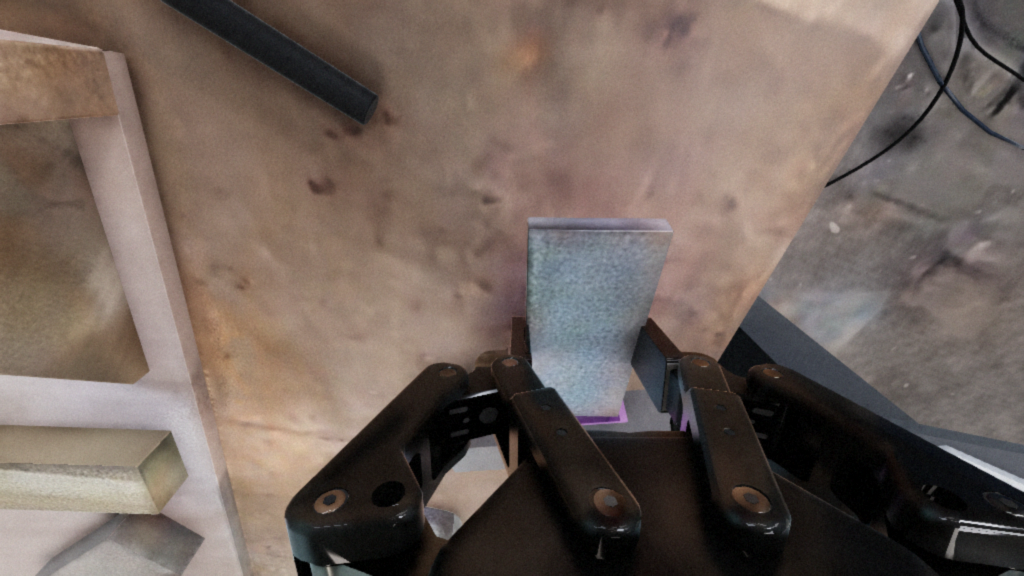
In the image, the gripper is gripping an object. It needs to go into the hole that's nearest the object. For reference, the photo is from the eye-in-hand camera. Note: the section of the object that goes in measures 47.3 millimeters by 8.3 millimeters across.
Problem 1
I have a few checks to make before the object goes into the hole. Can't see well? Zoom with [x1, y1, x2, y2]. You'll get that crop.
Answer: [430, 180, 770, 520]
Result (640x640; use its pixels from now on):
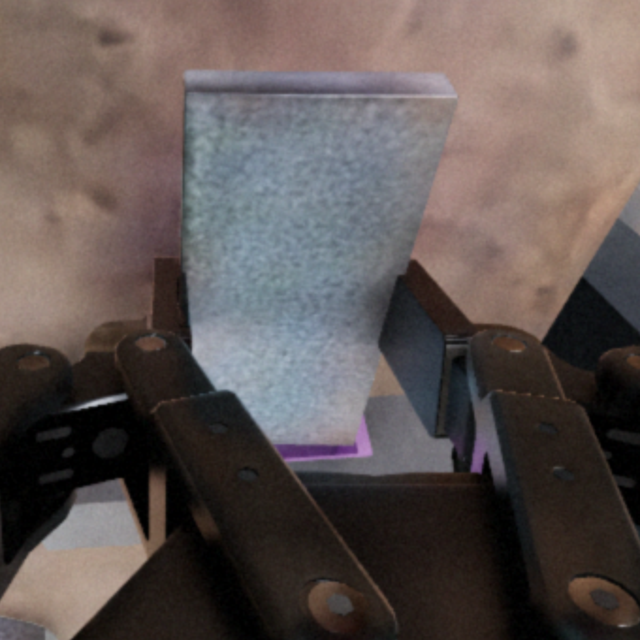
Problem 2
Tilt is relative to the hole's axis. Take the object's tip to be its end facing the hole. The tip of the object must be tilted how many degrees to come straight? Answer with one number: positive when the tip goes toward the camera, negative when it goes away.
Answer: -12°
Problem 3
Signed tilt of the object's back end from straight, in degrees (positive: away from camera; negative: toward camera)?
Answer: +12°
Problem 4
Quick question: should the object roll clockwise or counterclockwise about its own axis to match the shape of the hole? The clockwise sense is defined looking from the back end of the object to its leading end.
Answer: counterclockwise
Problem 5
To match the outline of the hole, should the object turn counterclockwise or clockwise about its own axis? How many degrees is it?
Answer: 2 degrees counterclockwise
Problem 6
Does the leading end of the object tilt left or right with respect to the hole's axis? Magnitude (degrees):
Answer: 1 degree left
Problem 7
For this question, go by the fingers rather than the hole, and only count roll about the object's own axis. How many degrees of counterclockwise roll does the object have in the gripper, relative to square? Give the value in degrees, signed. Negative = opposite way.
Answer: 0
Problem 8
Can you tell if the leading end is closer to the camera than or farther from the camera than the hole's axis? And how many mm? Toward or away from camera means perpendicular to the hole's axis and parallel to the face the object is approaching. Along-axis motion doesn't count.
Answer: 0 mm
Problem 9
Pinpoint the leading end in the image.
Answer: (263, 432)
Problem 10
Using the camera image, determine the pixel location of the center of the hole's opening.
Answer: (262, 439)
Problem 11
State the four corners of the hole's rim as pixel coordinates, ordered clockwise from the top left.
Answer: (170, 426), (349, 414), (358, 453), (173, 466)
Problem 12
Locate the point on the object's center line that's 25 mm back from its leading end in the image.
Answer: (273, 375)
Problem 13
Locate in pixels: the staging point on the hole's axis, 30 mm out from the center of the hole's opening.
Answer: (269, 393)
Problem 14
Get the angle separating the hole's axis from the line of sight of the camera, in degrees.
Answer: 21
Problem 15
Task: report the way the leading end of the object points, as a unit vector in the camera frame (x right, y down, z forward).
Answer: [0.00, 0.76, 0.65]
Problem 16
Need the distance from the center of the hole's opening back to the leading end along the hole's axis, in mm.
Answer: 6
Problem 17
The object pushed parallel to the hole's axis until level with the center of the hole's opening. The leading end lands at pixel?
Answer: (262, 440)
